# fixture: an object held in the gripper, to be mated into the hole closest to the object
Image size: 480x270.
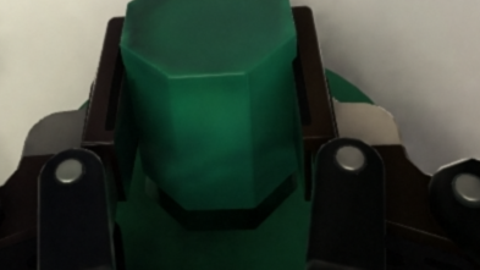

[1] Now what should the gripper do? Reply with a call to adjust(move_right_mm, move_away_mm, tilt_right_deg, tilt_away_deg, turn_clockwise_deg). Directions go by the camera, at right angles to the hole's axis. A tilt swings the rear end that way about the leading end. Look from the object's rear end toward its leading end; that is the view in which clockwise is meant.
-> adjust(-0.4, 3.0, 0, -1, 0)
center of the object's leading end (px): (219, 146)
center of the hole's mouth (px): (219, 164)
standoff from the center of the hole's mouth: 10 mm
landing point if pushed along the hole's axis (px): (222, 173)
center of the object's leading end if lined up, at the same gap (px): (216, 137)
